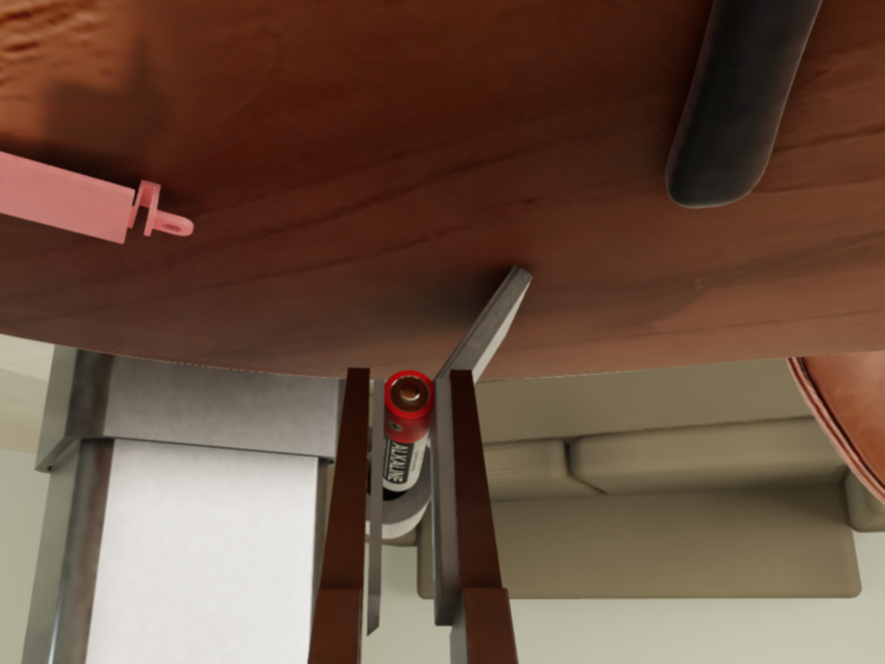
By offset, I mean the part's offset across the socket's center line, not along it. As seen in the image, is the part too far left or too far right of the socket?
Too far right
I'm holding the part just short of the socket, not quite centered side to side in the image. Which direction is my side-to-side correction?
Leftward.
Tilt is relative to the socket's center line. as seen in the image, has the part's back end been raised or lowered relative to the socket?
it's been raised.
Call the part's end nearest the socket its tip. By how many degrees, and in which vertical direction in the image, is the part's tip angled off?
11° down
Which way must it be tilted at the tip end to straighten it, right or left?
right
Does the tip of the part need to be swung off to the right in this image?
Yes.
